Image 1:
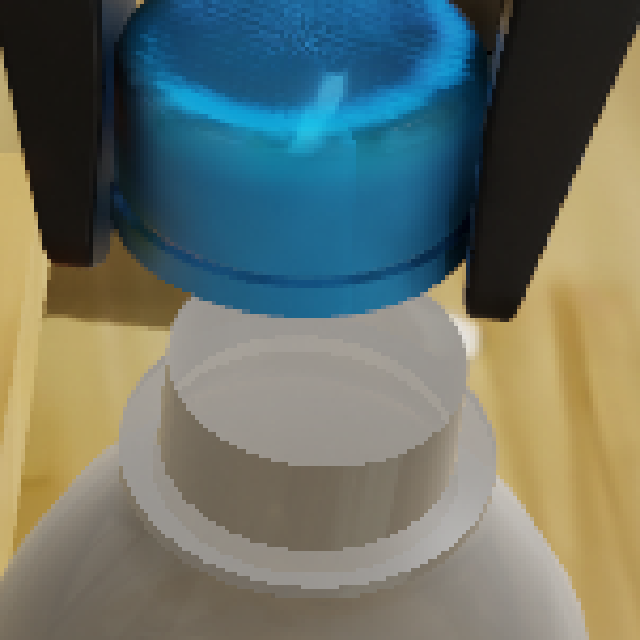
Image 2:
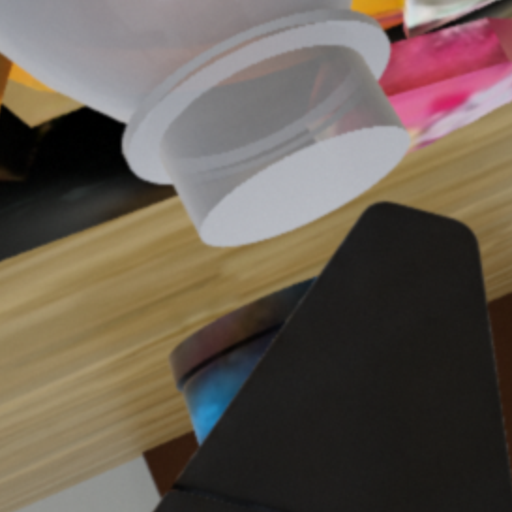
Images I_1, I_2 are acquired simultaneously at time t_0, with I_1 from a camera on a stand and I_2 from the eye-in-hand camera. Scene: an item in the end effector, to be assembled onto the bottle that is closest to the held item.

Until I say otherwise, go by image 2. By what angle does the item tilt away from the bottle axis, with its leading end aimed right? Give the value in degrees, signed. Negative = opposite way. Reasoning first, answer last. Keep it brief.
Leading end at (306, 314)
10 mm back along its center line: (337, 400)
If it were straight, that would be at (345, 397)
The difference has a component of 8.3 px left
At about 9.3 px/mm, that's 8.3 / 9.3 = 0.9 mm
Its tail end leans asin(0.9 / 10) = 5° that way, so its leading end points right
=> +5
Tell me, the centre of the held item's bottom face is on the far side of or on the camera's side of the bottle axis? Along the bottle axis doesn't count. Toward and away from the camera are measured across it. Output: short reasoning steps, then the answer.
Image 2: leading end at (306, 314), bottle at (306, 190)
Image 1: leading end at (292, 201), bottle at (316, 354)
Let g be the gap along the axis, d the offset away from image 2's camera, and s the offset to the right in image 2
s ≈ -6.0 mm
In image 2 it looks 12.3 mm out along the axis: 0.96 g + 0.29 d + 0.01 s = 12.3
In image 1 it looks -2.7 mm across the axis (right is positive): -0.97 d + 0.23 s = -2.7
Solving: g = 12.5 mm, d = 1.4 mm
=> far side
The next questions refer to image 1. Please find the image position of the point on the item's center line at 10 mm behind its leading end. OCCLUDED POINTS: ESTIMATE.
(296, 103)
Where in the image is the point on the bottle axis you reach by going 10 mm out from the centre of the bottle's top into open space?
(320, 268)
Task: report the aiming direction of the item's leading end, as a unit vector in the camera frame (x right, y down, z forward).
[0.02, 0.89, 0.46]
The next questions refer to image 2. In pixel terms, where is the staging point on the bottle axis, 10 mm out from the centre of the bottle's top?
(344, 269)
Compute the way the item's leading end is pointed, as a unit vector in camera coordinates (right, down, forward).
[-0.33, -0.90, 0.27]
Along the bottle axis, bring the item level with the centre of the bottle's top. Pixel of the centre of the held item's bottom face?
(259, 216)
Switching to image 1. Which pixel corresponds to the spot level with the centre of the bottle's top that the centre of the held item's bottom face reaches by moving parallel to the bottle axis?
(288, 308)
